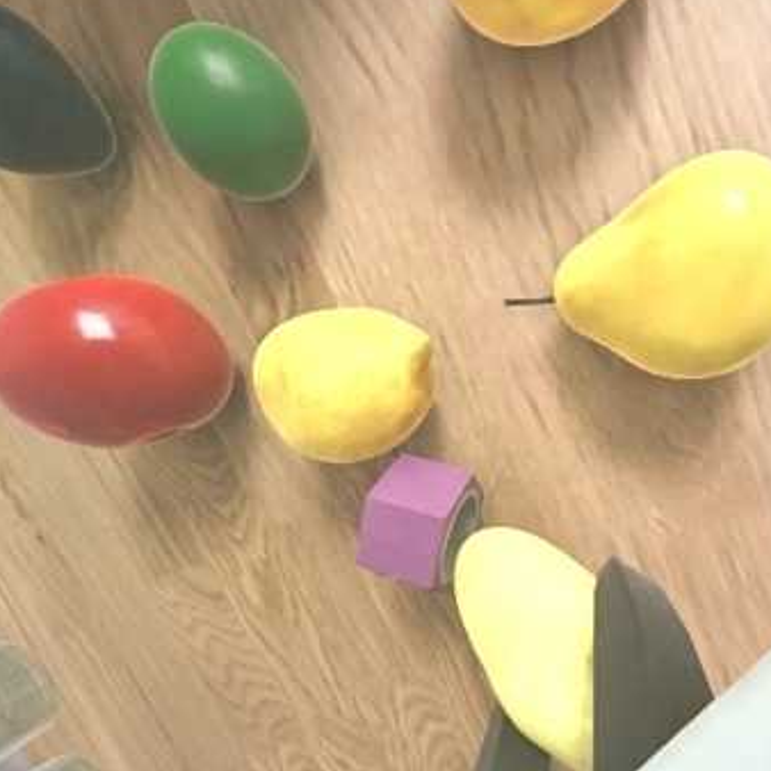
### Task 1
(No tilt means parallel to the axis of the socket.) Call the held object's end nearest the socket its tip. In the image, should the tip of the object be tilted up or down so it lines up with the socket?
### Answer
down

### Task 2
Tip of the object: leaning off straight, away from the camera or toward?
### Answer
Away

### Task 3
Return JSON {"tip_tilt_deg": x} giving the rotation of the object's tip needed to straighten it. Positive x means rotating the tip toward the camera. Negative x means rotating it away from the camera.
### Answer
{"tip_tilt_deg": 13}
